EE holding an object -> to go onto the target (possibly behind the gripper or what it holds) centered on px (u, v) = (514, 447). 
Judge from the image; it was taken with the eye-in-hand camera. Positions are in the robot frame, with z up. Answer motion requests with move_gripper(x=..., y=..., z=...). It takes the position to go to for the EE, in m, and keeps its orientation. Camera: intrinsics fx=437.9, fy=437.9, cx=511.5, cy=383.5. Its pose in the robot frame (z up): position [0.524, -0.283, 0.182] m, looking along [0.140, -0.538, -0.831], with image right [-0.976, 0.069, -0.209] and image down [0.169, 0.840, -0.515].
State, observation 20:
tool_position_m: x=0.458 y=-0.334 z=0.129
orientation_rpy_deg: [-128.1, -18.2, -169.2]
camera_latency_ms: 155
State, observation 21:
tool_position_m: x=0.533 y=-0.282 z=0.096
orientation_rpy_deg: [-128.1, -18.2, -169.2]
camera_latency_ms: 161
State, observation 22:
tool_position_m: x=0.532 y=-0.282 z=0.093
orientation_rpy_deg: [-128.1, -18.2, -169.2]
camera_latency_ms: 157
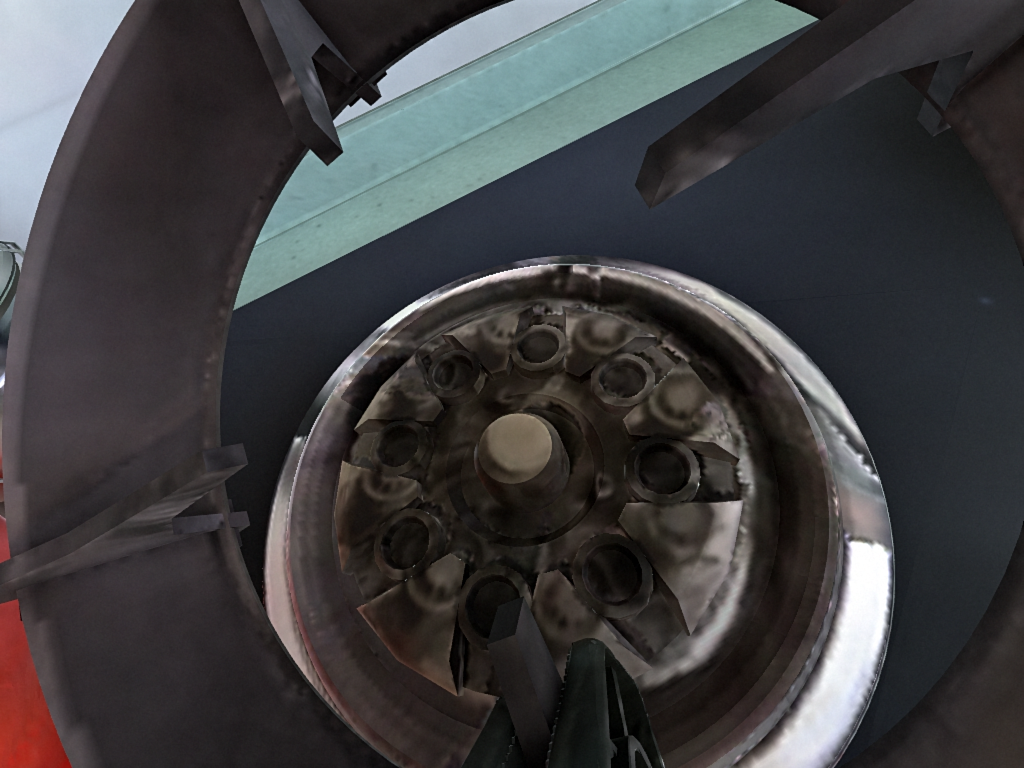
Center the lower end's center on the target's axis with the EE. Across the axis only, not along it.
move_gripper(x=0.537, y=-0.279, z=0.093)
